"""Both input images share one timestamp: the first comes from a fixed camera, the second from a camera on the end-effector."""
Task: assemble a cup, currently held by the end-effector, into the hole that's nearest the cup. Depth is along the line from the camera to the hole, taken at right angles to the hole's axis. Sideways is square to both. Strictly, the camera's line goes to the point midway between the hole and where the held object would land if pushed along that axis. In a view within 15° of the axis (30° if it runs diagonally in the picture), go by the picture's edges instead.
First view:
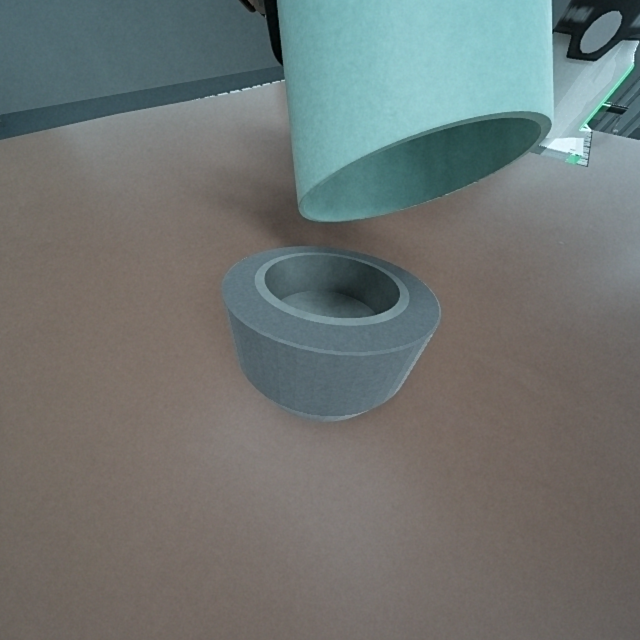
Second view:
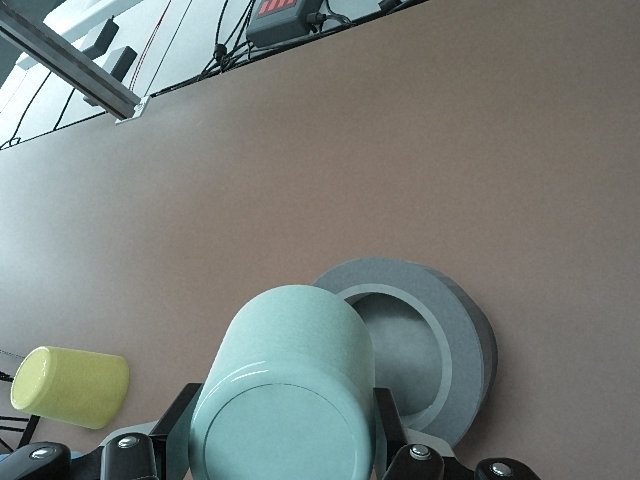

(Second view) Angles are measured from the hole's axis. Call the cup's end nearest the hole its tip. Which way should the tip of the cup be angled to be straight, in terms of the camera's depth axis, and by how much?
Toward the camera, 20°
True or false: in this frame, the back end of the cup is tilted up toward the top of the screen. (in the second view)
False
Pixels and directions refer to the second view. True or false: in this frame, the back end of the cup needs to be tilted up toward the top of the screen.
True
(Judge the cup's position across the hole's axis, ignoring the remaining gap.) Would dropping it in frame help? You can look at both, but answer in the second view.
Yes
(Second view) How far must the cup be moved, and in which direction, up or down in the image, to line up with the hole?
14 mm down
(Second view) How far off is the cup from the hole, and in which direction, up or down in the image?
14 mm up
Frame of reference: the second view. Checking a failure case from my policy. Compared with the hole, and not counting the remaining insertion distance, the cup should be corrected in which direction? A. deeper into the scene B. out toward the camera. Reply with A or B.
B
